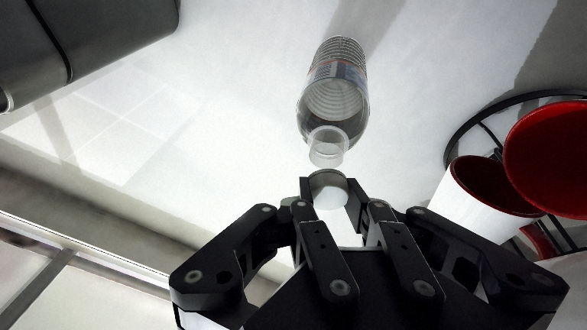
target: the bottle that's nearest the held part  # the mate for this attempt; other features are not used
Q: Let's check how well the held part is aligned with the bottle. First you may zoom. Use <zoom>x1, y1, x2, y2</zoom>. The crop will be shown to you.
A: <zoom>270, 90, 400, 220</zoom>
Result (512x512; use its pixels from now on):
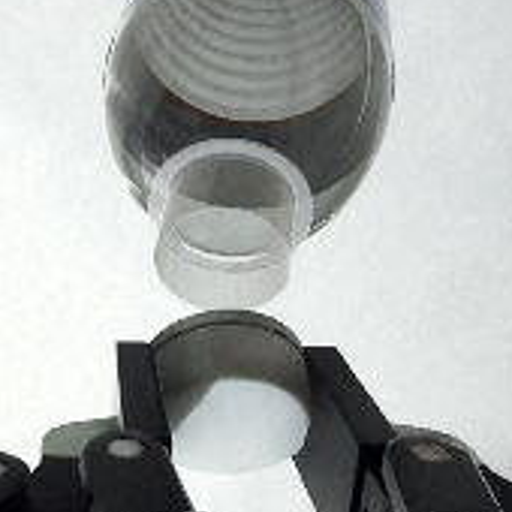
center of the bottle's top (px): (228, 212)
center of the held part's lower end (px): (222, 367)
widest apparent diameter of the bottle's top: 166 px
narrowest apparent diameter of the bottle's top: 131 px
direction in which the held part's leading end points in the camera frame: [0.02, -0.68, 0.73]
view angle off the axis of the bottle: 38 degrees
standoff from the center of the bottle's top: 27.1 mm
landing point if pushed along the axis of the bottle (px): (234, 271)
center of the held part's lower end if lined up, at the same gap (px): (215, 307)
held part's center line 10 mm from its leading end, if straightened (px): (217, 408)
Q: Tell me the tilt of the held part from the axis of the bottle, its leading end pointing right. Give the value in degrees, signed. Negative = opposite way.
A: -10
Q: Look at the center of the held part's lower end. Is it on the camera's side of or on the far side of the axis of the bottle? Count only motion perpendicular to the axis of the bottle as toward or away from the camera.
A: far side
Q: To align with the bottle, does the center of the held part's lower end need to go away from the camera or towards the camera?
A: towards
